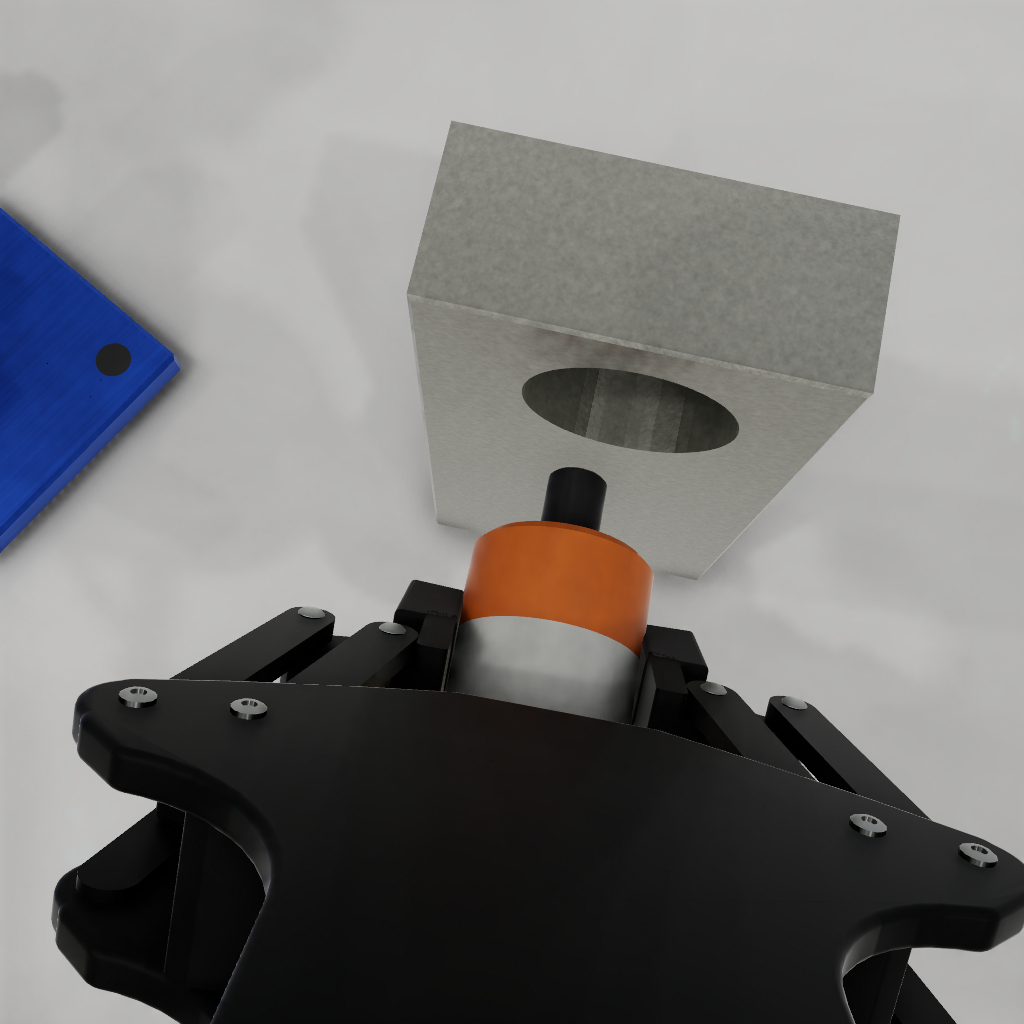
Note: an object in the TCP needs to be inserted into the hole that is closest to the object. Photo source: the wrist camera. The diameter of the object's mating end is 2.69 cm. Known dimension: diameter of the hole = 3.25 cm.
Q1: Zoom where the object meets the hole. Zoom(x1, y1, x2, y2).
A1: zoom(320, 290, 900, 870)
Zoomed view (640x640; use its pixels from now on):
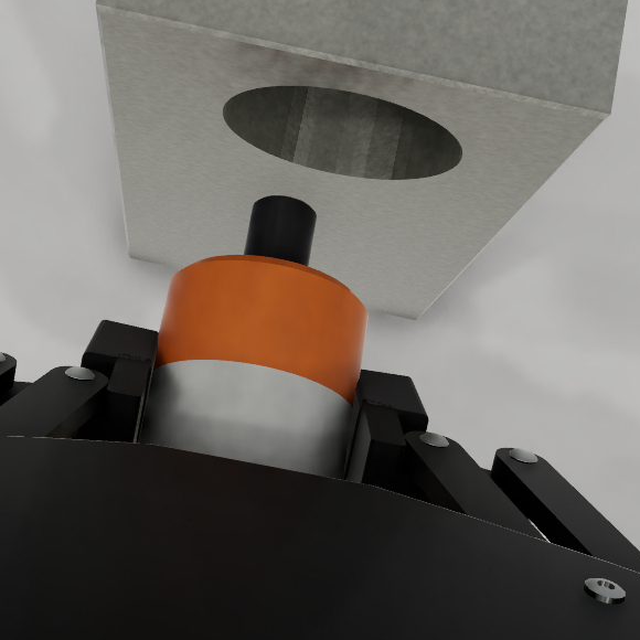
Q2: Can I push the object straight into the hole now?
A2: Not yet. Tilt the object's rear end 10° away from the camera, pivoting on its leading end. Shift the object 5 mm right and 8 mm toward the camera. Then push it straight in.
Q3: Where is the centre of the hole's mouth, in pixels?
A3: (340, 136)
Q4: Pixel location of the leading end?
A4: (285, 208)
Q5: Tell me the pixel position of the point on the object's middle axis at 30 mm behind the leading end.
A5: (248, 413)
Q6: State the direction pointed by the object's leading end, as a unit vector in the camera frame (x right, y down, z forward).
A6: [0.18, -0.89, 0.41]
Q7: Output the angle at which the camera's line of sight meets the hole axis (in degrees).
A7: 70°
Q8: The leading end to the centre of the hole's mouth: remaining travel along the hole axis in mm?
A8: 9 mm
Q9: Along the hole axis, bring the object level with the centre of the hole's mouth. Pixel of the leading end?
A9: (298, 147)
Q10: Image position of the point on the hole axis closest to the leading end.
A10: (327, 200)
